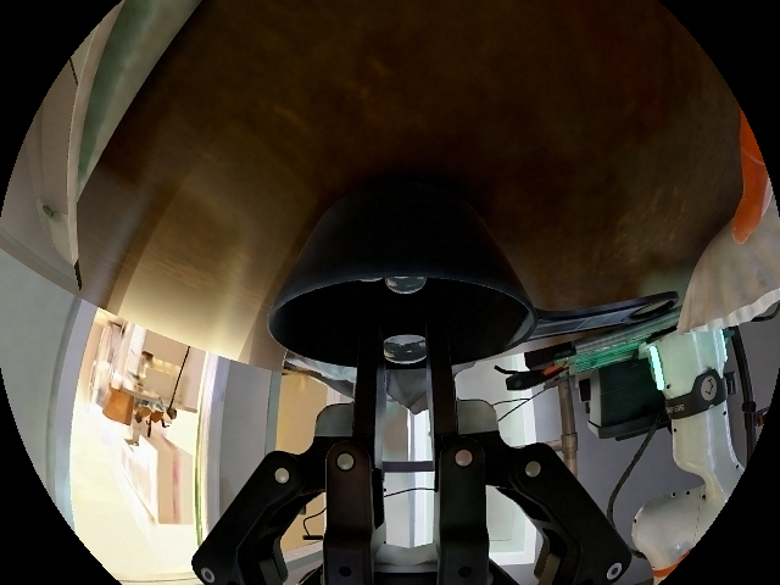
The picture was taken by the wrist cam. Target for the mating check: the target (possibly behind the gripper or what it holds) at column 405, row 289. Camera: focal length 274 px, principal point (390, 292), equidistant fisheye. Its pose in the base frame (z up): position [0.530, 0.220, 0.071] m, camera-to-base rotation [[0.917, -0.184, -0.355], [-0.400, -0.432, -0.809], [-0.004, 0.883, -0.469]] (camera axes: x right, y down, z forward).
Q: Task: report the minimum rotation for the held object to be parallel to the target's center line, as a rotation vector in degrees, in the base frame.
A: [-4, 0, 0]
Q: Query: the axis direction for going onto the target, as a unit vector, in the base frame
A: [0.00, 0.00, -1.00]
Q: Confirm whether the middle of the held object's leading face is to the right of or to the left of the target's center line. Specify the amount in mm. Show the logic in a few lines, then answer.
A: Leading end at (405, 339), target at (405, 289)
Gap along the axis ≈ 26.3 mm
Pushed straight on, it lands at (404, 280)
Its miss has a component of 1.5 px to the left
Scale that way ≈ 2.28 px/mm
Offset = 1.5 / 2.28 = 0.7 mm
Answer: Left, 0.7 mm
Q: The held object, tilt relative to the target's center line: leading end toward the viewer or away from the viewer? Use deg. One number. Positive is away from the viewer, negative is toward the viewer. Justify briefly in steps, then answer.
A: Leading end at (405, 339)
10 mm back along its center line: (406, 365)
If it were straight, that would be at (405, 365)
The difference has a component of 0.4 px away from the viewer
At about 0.58 px/mm, that's 0.4 / 0.58 = 0.7 mm
Its rear end leans asin(0.7 / 10) = 4° that way, so its leading end points toward the viewer
Answer: -4
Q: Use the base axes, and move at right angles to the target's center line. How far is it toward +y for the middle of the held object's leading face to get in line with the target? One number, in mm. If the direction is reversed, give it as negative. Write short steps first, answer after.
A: Move to the right ≈ 0.6 mm, along [0.94, -0.34, 0.00]
Move away from the viewer ≈ 8.2 mm, along [-0.34, -0.94, 0.00]
y: 0.6 × -0.34 + 8.2 × -0.94 = -7.9 mm
Answer: -7.9
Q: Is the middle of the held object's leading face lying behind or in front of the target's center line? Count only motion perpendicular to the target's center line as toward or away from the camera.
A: In front
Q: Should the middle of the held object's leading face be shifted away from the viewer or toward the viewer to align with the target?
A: Away
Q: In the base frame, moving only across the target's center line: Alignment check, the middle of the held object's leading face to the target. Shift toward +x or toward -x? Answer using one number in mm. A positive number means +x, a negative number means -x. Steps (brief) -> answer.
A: Move to the right ≈ 0.6 mm, along [0.94, -0.34, 0.00]
Move away from the viewer ≈ 8.2 mm, along [-0.34, -0.94, 0.00]
x: 0.6 × 0.94 + 8.2 × -0.34 = -2.2 mm
Answer: -2.2
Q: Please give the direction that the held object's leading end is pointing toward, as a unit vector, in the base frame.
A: [0.00, 0.07, -1.00]
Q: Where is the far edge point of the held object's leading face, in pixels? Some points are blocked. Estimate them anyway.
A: (405, 345)
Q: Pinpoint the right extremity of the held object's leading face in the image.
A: (428, 338)
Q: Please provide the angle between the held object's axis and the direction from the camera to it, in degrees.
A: 75 degrees
